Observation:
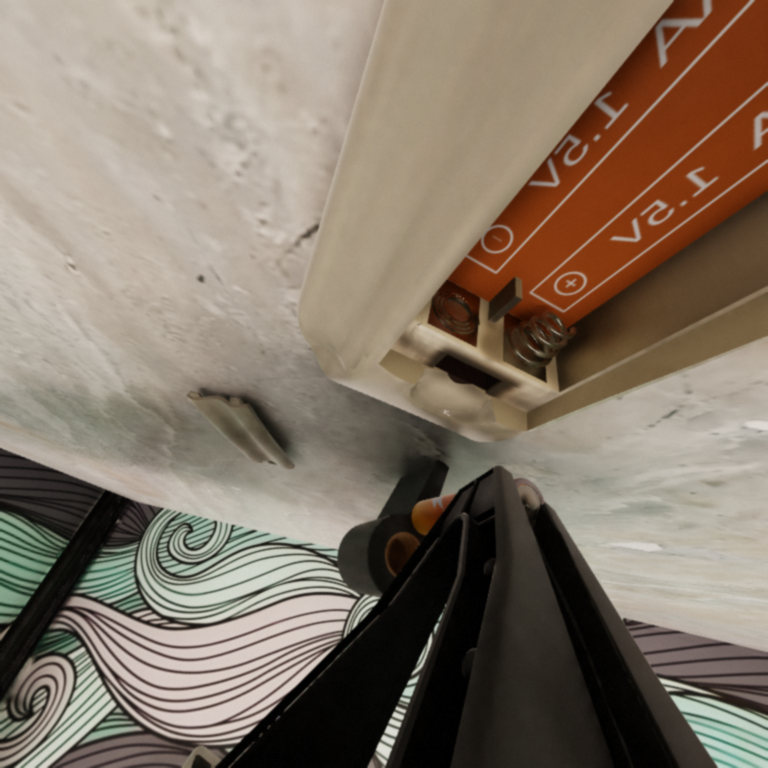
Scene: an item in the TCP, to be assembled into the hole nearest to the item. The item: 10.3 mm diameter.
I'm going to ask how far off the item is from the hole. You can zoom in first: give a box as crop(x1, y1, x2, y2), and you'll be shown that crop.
crop(350, 400, 550, 600)
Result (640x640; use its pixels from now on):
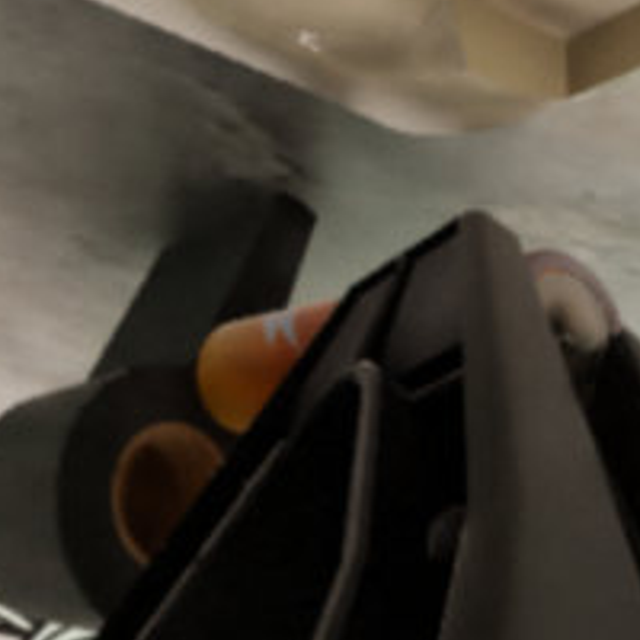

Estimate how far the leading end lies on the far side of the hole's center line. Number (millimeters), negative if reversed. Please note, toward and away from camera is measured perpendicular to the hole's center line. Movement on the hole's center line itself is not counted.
+8.4

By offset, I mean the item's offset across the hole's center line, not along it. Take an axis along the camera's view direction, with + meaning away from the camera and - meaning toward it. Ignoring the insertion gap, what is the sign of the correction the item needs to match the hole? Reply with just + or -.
-

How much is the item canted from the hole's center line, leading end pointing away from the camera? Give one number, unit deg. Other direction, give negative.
-1

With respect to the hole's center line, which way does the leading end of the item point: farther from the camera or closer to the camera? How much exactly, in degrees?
1 degree closer

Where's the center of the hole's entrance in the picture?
(174, 497)

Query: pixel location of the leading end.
(238, 377)

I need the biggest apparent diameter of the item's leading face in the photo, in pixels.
112

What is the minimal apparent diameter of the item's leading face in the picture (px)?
88

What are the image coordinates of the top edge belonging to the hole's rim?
(165, 431)

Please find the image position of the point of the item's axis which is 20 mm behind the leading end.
(359, 358)

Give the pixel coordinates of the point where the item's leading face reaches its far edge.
(281, 371)

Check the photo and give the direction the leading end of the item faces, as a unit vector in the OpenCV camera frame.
[-0.41, 0.41, 0.82]

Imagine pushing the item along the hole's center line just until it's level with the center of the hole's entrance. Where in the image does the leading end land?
(233, 378)

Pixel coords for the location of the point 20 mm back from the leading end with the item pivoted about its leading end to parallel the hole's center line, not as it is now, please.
(353, 350)

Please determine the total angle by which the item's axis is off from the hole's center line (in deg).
2
